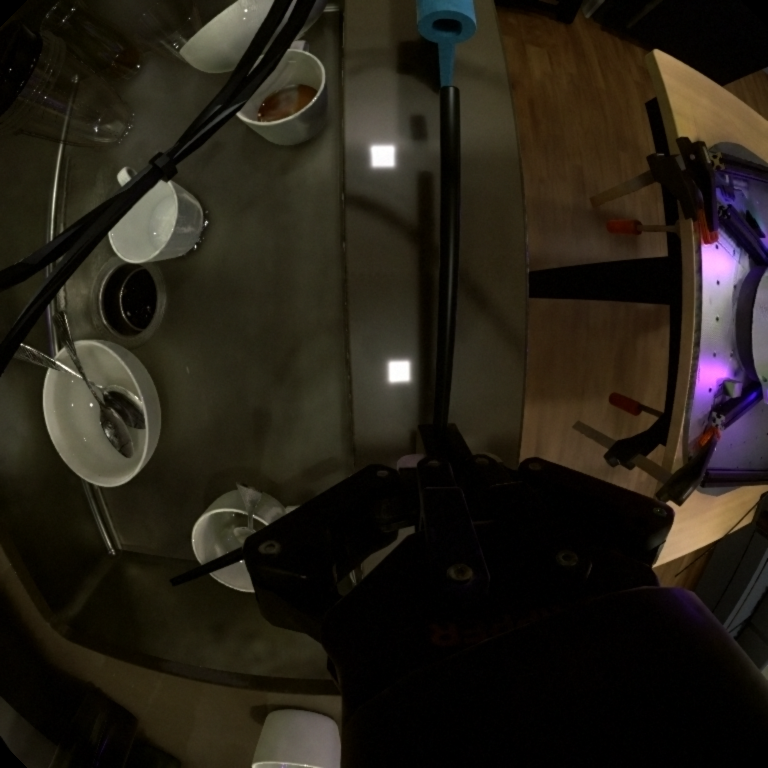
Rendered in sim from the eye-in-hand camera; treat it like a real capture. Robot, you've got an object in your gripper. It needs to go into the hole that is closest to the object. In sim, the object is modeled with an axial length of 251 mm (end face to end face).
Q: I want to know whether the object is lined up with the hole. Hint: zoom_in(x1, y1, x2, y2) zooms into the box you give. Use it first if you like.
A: zoom_in(360, 0, 570, 210)
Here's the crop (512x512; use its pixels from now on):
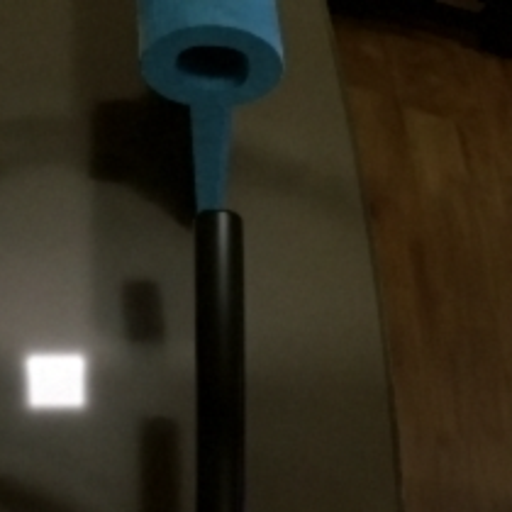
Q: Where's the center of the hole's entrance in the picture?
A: (212, 68)
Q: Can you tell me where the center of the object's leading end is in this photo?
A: (217, 215)
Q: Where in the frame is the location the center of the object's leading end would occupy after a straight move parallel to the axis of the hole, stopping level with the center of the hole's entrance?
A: (210, 102)
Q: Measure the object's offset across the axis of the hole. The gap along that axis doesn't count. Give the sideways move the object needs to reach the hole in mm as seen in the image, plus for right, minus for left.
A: +0.7 mm
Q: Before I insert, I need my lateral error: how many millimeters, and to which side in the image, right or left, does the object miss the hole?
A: 0.7 mm, left
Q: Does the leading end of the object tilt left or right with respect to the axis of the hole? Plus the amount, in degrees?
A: Right, 1°
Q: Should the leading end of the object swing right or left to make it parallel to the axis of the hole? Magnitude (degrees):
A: Left, 1°
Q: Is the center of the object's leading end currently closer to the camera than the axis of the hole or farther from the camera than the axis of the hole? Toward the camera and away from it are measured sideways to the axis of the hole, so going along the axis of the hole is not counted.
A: Farther
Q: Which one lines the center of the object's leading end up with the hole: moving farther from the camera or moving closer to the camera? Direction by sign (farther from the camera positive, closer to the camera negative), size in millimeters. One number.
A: -9.7
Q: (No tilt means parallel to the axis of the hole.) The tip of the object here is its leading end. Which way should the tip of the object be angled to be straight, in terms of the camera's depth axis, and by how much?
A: Away from the camera, 8°
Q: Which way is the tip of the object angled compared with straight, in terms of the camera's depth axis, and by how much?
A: Toward the camera, 8°
